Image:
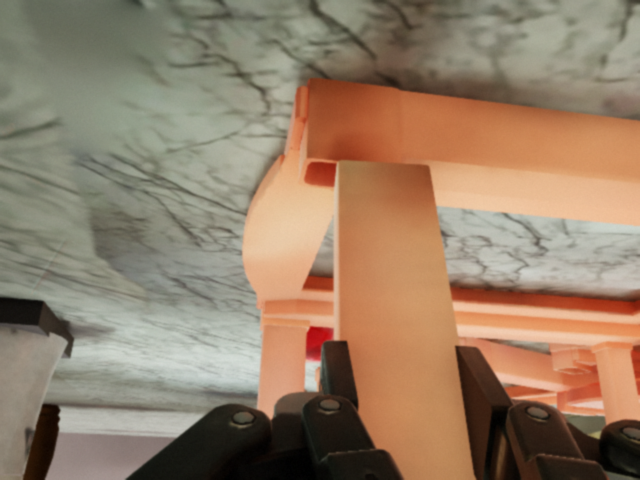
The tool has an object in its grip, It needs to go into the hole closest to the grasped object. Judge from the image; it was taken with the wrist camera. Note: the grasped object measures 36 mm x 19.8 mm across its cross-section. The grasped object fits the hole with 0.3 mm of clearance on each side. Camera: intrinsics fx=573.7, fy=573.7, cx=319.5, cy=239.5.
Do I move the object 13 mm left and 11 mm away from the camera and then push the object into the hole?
No. Swing the object's back end 19.0° away from the camera, pivoting on its leading end. Turn it 6.1° clockwise, as seen from its back end. Then make that move, and guide it straight in.

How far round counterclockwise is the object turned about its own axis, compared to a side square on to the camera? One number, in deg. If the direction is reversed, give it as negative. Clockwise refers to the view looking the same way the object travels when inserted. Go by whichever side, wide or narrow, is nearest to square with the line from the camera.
-11.2

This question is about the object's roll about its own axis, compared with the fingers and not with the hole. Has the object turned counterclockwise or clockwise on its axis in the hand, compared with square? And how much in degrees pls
0.3° counterclockwise
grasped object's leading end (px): [380, 181]
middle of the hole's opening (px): [348, 177]
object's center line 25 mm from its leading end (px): [384, 227]
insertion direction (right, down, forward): [0.03, -0.92, 0.39]
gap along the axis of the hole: 8 mm
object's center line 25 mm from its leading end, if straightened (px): [381, 239]
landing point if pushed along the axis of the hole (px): [380, 163]
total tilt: 19.1°
